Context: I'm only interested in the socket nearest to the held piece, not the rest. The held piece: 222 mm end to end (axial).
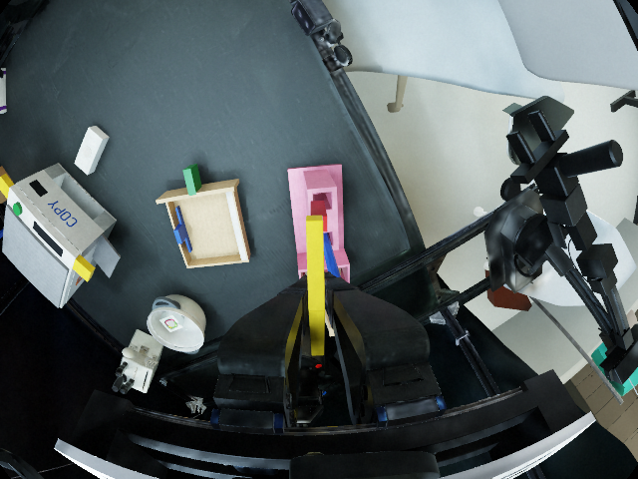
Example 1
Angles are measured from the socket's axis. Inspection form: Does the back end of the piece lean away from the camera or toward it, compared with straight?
The back end leans 8° toward the camera.

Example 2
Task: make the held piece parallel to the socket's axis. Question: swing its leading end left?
Yes

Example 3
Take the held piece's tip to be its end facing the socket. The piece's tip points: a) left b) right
b

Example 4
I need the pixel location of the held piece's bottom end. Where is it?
(317, 207)

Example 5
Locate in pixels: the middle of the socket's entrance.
(322, 201)

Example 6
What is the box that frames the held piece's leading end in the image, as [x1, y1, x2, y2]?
[310, 200, 324, 214]

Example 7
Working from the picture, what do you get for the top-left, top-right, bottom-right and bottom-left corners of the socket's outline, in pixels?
(312, 193), (331, 192), (332, 209), (314, 211)

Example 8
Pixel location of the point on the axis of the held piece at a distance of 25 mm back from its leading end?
(318, 213)

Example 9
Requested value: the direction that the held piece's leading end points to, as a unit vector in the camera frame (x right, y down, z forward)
[-0.03, -0.37, 0.93]

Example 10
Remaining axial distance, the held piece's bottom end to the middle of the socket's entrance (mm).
Hard to tell from this far: roughly 4 to 36 mm. A closer look would settle it.

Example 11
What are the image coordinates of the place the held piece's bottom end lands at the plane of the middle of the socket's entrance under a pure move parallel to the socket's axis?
(316, 202)

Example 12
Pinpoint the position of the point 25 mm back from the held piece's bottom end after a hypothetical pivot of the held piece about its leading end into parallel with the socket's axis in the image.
(319, 216)
